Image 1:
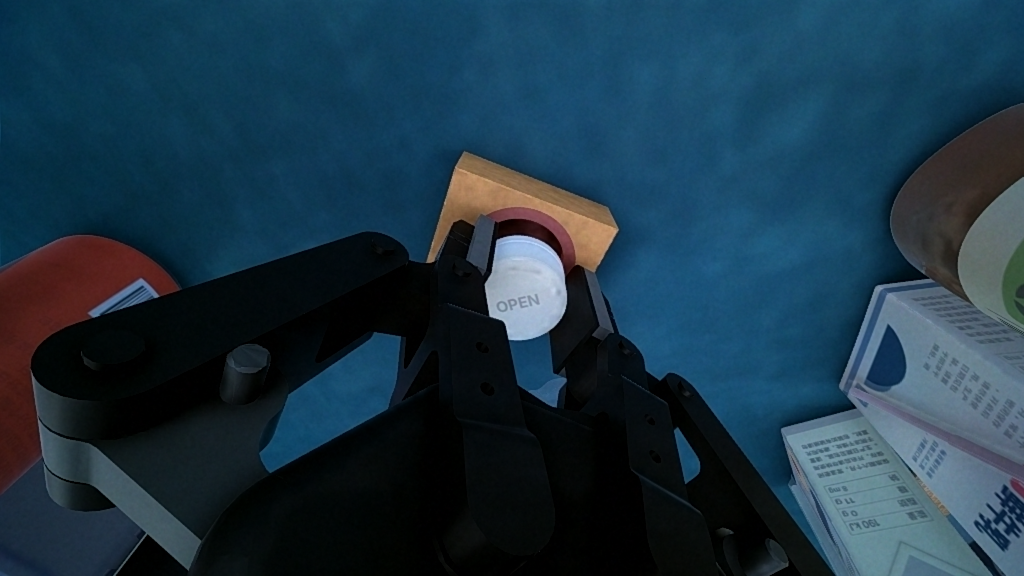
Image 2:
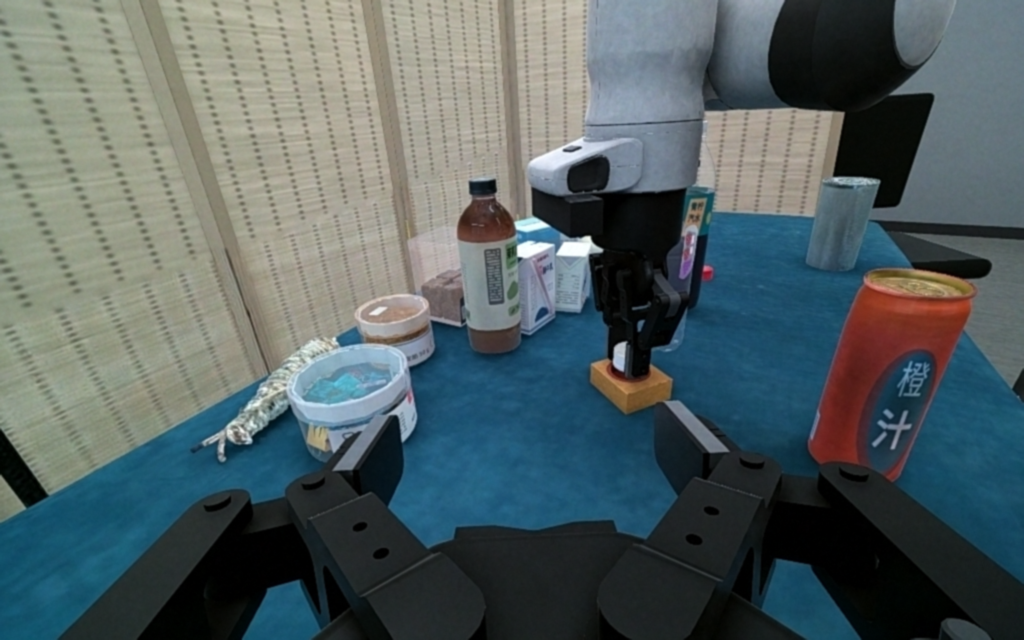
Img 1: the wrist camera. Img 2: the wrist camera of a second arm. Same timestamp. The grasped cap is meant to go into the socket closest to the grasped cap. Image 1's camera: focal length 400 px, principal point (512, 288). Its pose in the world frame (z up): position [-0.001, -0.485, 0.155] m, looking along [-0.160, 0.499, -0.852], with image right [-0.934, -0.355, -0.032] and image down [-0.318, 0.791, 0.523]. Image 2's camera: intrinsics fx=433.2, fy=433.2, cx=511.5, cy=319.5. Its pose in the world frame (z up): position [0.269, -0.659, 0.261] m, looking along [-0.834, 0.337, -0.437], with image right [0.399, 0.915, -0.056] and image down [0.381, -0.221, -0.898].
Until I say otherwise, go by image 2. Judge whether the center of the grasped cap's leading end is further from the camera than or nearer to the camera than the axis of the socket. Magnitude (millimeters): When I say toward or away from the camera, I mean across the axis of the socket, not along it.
further, 2.8 mm
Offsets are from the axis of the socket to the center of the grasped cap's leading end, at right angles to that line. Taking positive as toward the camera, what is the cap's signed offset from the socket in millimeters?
-2.8 mm
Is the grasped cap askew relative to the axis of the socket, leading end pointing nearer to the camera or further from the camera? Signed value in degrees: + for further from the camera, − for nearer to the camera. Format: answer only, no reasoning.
0
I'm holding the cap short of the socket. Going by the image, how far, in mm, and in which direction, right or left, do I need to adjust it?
1.3 mm, left
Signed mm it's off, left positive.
-1.3 mm
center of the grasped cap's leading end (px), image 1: (517, 277)
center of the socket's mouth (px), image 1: (517, 262)
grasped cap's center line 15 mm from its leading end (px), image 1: (517, 299)
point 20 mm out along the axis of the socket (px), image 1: (516, 290)
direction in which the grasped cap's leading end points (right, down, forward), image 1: [0.02, -0.52, 0.86]
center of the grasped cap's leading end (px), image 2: (630, 363)
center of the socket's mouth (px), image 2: (628, 370)
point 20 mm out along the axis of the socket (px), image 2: (629, 352)
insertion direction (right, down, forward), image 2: [0.06, 0.90, 0.44]
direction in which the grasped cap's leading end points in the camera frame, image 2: [0.07, 0.90, 0.43]
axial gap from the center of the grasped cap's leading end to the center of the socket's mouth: 6.0 mm
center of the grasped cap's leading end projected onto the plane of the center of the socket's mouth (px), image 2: (629, 368)
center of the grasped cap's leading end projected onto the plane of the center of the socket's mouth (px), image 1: (518, 269)
